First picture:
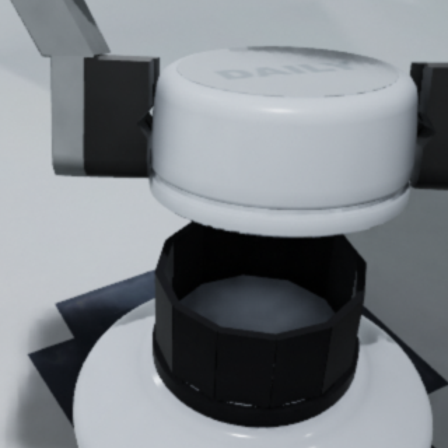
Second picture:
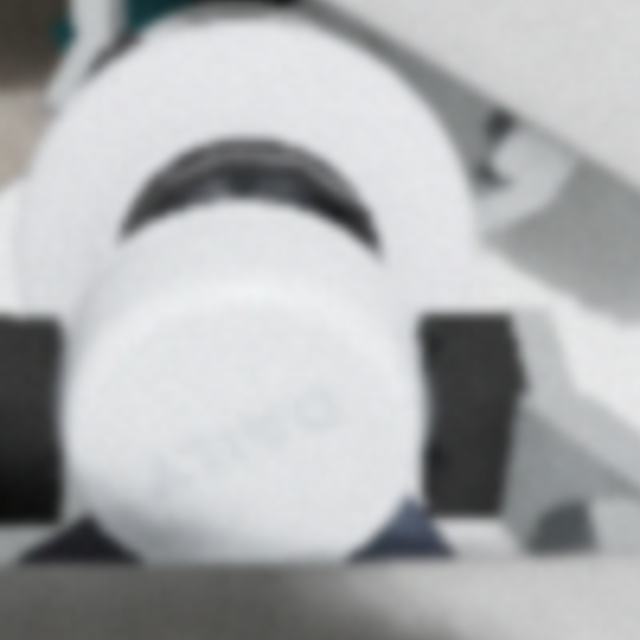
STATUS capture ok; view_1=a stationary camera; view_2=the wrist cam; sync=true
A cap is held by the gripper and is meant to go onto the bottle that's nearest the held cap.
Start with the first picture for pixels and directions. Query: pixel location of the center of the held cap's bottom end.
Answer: (276, 189)
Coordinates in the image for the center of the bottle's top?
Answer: (260, 267)
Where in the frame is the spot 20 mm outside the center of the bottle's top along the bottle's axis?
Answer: (269, 162)
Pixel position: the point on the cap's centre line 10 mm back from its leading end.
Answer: (281, 127)
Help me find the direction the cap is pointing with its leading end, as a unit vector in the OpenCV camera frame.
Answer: [0.00, 0.89, 0.46]
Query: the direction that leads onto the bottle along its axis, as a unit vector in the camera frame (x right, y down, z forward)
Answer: [0.04, 0.75, 0.66]
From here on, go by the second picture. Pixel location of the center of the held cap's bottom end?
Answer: (240, 361)
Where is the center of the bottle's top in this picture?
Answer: (251, 299)
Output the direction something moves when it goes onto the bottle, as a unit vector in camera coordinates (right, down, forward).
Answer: [-0.07, -0.19, 0.98]
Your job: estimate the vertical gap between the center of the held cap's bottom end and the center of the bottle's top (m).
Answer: 0.012
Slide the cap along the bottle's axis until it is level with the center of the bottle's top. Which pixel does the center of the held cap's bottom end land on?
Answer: (239, 336)
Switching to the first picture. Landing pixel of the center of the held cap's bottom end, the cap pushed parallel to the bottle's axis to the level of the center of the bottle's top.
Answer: (270, 251)
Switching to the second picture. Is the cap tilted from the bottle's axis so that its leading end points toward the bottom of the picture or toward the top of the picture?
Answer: Up
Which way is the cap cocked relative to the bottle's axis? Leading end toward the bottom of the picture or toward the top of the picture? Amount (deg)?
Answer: 14° up
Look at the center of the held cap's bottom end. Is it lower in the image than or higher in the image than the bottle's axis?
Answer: Lower
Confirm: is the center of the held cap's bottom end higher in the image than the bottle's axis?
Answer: No
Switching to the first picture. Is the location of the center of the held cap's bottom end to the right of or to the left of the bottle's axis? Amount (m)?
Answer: 0.001 m right
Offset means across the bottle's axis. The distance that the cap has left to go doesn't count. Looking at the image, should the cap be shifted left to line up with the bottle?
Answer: Yes
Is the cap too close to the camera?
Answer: No.
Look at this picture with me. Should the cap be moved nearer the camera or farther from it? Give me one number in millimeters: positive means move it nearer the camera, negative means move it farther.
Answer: +5 mm
